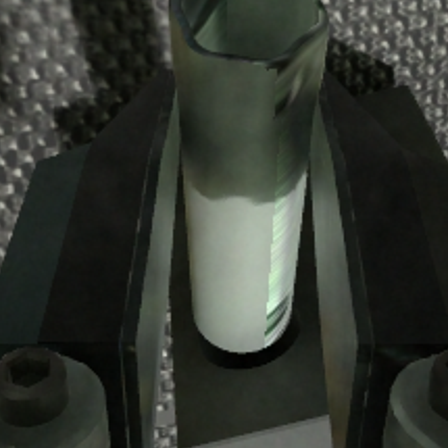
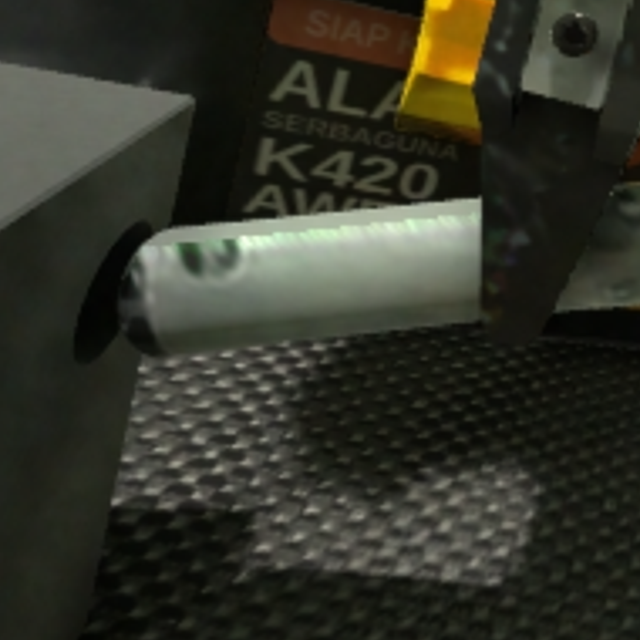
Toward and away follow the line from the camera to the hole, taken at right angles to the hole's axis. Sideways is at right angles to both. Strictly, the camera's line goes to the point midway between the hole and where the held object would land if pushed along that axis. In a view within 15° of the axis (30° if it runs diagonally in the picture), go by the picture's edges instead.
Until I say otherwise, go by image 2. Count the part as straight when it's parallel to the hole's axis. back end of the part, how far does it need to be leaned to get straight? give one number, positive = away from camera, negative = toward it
+21°

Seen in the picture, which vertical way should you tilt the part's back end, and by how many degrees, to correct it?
Down, 12°
